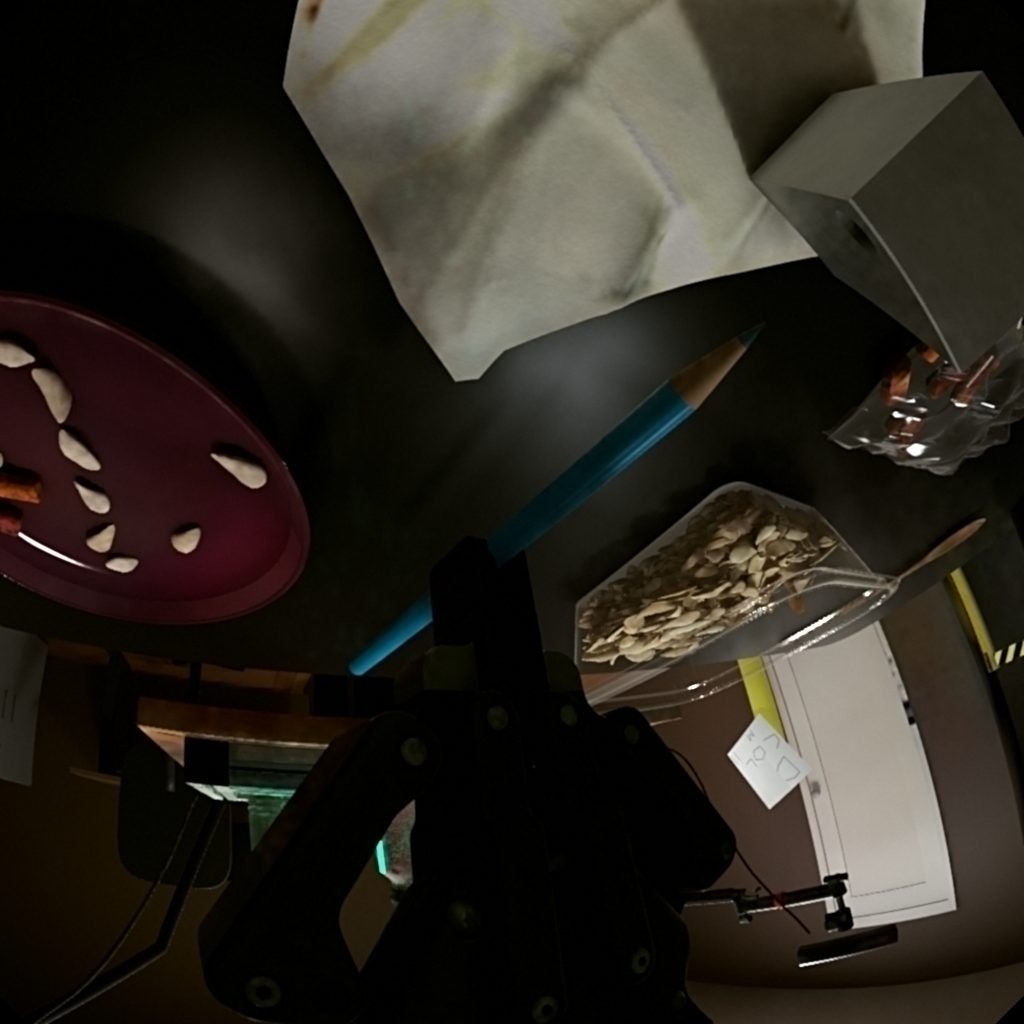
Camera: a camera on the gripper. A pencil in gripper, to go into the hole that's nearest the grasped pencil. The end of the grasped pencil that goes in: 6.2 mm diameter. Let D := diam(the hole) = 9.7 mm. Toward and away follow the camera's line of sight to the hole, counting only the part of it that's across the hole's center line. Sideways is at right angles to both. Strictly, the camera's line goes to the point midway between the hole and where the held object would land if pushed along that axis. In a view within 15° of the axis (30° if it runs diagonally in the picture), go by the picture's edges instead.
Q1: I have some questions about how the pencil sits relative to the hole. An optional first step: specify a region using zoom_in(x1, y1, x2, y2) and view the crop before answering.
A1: zoom_in(650, 100, 950, 400)
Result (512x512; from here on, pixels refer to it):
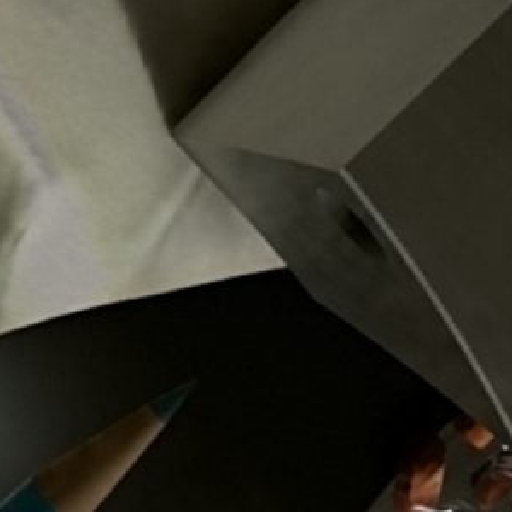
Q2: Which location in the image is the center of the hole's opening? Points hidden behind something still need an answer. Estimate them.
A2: [353, 227]
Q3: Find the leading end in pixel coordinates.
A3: [200, 376]
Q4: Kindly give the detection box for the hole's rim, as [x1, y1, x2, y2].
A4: [317, 188, 389, 266]
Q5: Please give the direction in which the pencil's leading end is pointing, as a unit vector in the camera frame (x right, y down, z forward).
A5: [0.58, -0.52, -0.62]
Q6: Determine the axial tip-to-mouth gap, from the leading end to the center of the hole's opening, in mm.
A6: 23
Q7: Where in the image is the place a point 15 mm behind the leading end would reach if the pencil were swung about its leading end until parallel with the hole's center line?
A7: [94, 473]
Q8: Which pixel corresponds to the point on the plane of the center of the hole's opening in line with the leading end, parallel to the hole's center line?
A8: [358, 228]
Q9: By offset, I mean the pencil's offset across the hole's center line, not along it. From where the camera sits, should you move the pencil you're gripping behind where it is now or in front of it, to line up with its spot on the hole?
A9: Behind
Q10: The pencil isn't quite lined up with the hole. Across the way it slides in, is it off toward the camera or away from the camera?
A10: toward
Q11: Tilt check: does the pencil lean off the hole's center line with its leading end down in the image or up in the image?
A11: down
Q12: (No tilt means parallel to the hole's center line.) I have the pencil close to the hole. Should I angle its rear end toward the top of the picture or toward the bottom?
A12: Bottom
